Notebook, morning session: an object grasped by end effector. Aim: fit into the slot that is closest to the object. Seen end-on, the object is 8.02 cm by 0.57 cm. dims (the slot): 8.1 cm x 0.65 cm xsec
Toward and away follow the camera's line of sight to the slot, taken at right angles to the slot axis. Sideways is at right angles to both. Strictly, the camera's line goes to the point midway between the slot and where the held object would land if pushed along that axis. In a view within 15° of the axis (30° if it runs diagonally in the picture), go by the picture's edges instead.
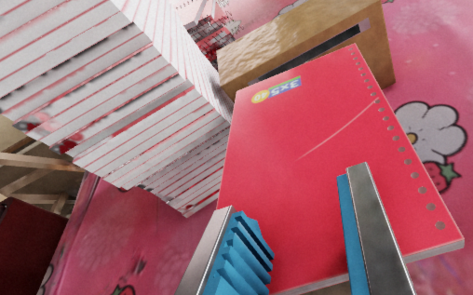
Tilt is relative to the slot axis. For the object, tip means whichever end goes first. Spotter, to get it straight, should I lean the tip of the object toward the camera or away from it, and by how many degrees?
Toward the camera, 5°
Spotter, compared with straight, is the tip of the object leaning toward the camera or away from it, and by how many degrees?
Away from the camera, 5°
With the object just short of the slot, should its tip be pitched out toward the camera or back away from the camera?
Out toward the camera
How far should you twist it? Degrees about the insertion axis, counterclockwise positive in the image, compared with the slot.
+2
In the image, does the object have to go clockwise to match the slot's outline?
No.
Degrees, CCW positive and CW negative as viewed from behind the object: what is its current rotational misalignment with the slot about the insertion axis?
-2°
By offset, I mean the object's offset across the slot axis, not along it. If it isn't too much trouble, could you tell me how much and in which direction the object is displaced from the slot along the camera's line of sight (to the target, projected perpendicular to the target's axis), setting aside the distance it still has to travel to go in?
9.9 mm toward the camera
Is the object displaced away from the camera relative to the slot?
No
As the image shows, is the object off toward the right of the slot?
No
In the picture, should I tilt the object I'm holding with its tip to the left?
Yes
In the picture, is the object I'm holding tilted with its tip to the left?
No
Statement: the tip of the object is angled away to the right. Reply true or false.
true
